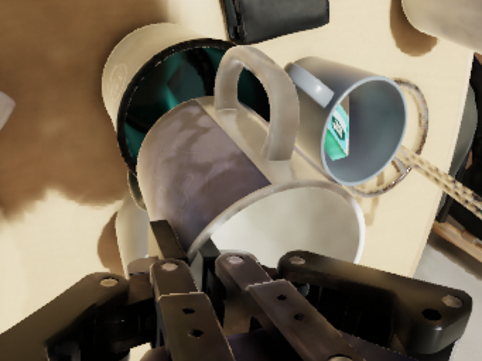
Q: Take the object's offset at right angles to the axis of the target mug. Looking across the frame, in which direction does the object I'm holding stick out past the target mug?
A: To the left.
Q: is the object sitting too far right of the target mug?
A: no
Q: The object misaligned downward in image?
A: Yes
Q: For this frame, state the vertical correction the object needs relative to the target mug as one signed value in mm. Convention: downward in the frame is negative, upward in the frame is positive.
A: +8.5 mm
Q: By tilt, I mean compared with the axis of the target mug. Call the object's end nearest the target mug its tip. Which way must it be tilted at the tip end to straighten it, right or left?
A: left
